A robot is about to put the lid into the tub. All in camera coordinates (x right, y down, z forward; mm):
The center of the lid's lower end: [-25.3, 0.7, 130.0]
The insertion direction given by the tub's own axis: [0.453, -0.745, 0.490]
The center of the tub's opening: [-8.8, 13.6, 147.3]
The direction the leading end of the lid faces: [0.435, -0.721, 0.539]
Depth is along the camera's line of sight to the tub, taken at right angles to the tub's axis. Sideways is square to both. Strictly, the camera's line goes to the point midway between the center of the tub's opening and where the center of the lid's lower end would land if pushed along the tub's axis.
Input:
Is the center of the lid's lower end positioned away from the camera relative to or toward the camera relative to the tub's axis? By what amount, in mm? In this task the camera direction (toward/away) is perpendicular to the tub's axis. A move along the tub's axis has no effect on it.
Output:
toward, 14.5 mm

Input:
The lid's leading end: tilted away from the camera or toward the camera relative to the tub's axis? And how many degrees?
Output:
away, 3°

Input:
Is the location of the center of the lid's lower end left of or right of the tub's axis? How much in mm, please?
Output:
left, 22.2 mm
